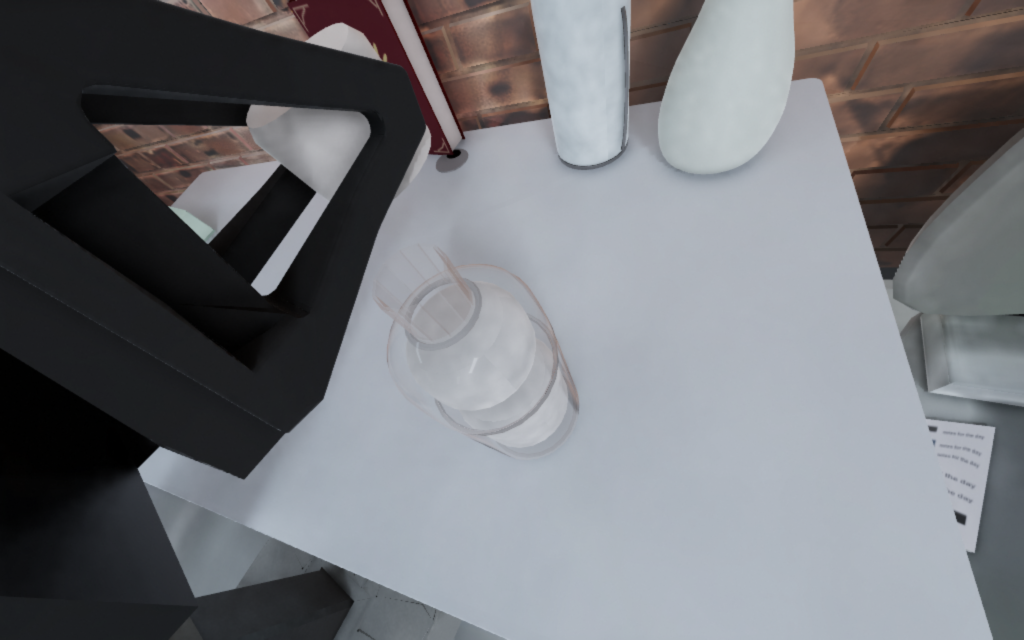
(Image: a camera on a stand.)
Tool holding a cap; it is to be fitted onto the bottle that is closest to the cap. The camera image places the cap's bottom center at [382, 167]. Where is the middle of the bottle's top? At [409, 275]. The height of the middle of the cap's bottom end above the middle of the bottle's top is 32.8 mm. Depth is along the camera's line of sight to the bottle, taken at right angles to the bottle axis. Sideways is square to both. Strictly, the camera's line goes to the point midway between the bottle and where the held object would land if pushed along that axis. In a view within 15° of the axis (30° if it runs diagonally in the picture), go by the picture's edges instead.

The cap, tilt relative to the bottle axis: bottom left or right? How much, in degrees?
Right, 9.1°

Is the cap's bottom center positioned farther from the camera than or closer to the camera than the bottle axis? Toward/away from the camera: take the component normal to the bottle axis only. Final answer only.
Farther
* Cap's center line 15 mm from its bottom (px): [342, 126]
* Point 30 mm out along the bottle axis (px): [355, 217]
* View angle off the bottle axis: 49.7°
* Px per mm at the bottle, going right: 2.7
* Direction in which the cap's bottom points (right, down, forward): [0.40, 0.37, 0.84]
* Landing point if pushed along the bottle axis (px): [432, 238]
